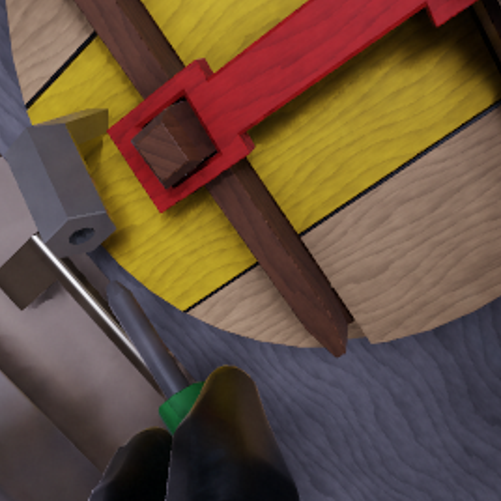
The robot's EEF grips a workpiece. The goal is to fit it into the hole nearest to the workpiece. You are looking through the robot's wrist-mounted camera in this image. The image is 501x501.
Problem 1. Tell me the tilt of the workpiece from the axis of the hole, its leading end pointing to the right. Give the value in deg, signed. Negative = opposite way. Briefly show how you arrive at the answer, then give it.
Leading end at (111, 284)
30 mm back along its center line: (165, 371)
If it were straight, that would be at (154, 378)
The difference has a component of 12.8 px to the right
At about 3.63 px/mm, that's 12.8 / 3.63 = 3.5 mm
Its back end leans asin(3.5 / 30) = 7° that way, so its leading end points to the left
Final answer: -7

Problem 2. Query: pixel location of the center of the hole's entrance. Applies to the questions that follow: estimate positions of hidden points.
(81, 236)

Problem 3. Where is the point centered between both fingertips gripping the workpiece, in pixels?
(196, 413)

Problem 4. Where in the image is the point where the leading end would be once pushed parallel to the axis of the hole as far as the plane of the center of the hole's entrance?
(87, 233)

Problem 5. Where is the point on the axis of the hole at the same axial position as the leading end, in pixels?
(105, 287)
